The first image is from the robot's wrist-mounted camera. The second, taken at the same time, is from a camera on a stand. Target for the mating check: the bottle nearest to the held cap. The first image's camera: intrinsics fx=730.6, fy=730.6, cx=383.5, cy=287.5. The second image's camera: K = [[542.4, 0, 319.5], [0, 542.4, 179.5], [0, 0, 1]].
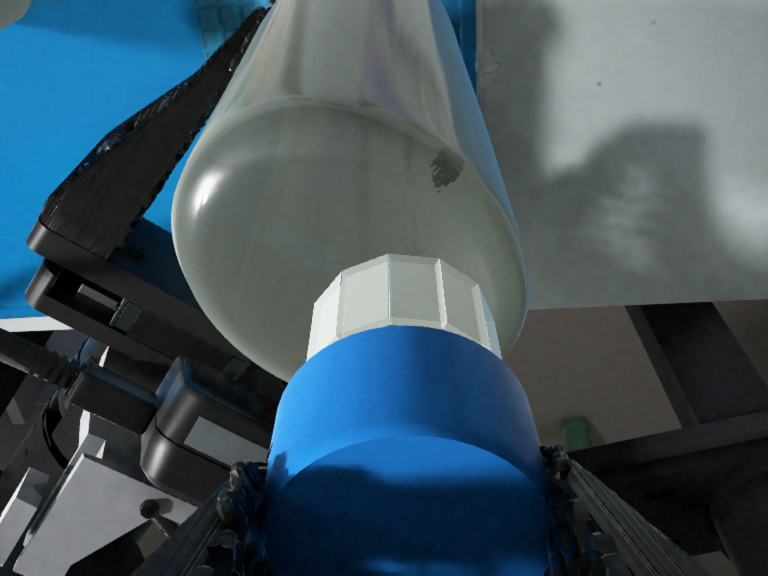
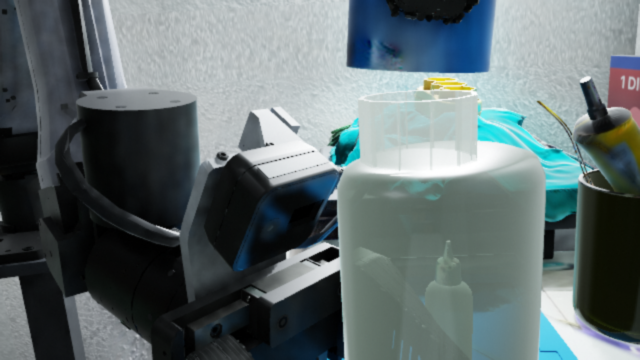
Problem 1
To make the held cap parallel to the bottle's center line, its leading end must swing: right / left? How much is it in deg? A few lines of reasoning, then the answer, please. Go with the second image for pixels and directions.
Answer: Leading end at (416, 68)
10 mm back along its center line: (418, 30)
If it were straight, that would be at (415, 30)
The difference has a component of 3.2 px right
At about 3.81 px/mm, that's 3.2 / 3.81 = 0.8 mm
Its tail end leans asin(0.8 / 10) = 5° that way, so its leading end points left
=> right, 5°
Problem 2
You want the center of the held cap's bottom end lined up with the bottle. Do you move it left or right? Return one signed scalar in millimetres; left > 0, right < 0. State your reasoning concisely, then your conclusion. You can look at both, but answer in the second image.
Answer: Leading end at (416, 68), bottle at (416, 95)
Gap along the axis ≈ 7.3 mm
Pushed straight on, it lands at (416, 95)
Its miss has a component of 0.3 px left
Scale that way ≈ 3.7 px/mm
Offset = 0.3 / 3.7 = 0.1 mm
=> -0.1
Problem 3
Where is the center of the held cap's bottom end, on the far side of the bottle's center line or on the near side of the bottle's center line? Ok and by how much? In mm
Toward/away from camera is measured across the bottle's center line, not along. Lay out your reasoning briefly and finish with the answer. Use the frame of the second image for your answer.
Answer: The second image: leading end at (416, 68), bottle at (416, 95)
The first image: leading end at (403, 434), bottle at (404, 400)
Let g be the gap along the axis, d the offset away from the second image's camera, and s the offset to the right in the second image
s ≈ -0.1 mm
In the second image it looks 7.3 mm out along the axis: 1.0 g + 0.1 d = 7.3
In the first image it looks -0.2 mm across the axis (right is positive): -0.99 d + 0.11 s = -0.2
Solving: g = 7.3 mm, d = 0.2 mm
=> far side, 0.2 mm
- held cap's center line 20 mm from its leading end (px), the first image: (408, 539)
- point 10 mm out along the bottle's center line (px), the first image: (405, 447)
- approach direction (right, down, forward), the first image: [0.00, -0.56, 0.83]
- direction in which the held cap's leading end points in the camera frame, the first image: [-0.01, -0.49, 0.87]
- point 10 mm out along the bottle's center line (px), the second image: (416, 58)
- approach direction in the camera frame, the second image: [0.06, 0.97, 0.24]
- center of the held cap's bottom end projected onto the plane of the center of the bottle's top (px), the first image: (402, 400)
